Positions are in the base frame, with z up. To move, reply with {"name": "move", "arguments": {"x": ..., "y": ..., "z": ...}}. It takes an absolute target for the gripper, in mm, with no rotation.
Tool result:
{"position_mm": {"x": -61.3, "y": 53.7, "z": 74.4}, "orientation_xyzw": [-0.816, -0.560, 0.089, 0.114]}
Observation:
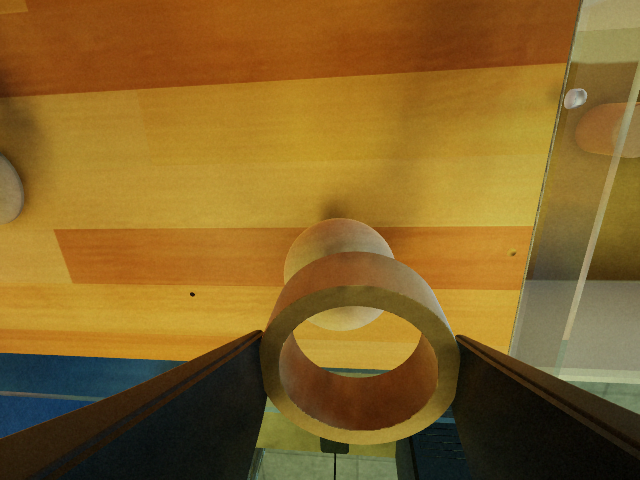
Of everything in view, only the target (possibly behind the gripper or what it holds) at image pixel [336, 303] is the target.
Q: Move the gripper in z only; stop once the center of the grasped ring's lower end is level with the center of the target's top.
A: {"name": "move", "arguments": {"x": -61.3, "y": 53.7, "z": 55.9}}
